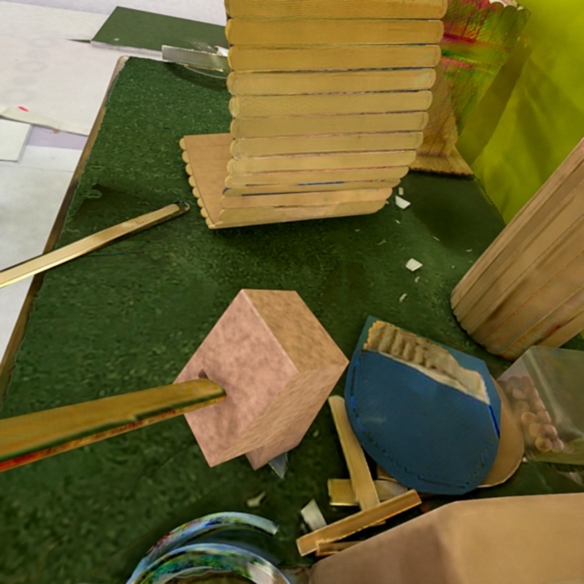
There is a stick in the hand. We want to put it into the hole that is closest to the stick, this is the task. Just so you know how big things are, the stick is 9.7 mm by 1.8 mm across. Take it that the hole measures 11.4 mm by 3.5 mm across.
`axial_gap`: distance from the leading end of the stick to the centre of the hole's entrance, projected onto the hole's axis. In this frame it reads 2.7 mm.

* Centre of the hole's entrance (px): (208, 386)
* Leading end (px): (219, 387)
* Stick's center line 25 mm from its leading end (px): (154, 404)
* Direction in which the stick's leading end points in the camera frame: [0.42, 0.06, 0.90]
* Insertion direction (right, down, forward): [0.62, 0.02, 0.78]
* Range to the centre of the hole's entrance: 12.6 cm
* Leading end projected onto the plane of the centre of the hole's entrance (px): (226, 385)
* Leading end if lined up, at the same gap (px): (201, 387)
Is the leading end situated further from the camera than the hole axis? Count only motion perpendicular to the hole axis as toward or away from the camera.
No
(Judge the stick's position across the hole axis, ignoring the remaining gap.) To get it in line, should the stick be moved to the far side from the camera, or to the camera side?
To the far side from the camera, 8.1 mm.
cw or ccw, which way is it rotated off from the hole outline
ccw
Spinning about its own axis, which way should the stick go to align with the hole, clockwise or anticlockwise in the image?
It should go clockwise.
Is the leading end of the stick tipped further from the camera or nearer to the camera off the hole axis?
Further
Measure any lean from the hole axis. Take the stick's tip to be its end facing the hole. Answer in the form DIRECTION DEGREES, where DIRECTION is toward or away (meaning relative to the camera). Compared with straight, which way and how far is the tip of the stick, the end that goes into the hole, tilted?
away 13.5
